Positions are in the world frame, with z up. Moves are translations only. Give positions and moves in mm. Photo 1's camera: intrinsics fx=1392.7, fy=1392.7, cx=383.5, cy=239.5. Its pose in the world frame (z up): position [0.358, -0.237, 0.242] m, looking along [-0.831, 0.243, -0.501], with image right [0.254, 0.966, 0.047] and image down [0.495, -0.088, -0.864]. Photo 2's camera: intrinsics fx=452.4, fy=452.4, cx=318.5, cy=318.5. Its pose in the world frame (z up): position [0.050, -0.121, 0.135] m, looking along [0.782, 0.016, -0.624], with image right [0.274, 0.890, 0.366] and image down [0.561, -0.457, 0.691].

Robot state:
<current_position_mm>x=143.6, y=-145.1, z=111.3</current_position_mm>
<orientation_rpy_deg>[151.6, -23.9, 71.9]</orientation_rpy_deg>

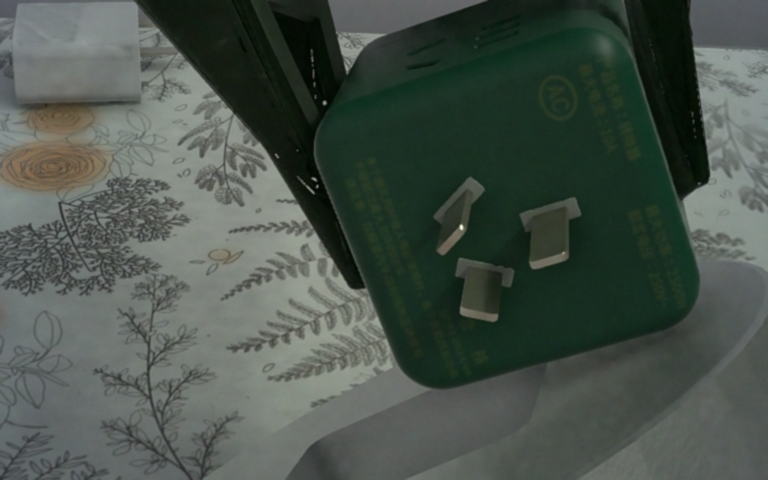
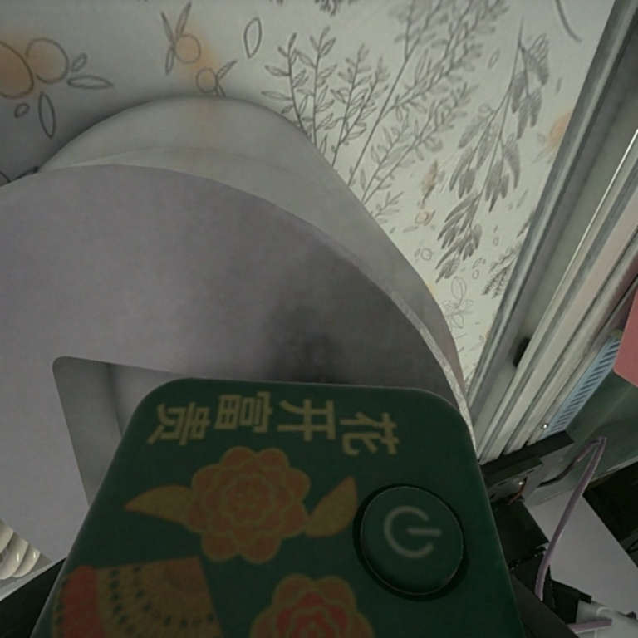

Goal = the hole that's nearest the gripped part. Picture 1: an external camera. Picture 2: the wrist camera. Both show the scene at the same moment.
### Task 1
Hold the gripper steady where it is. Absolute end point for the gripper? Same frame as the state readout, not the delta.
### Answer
x=143.6, y=-145.1, z=111.3
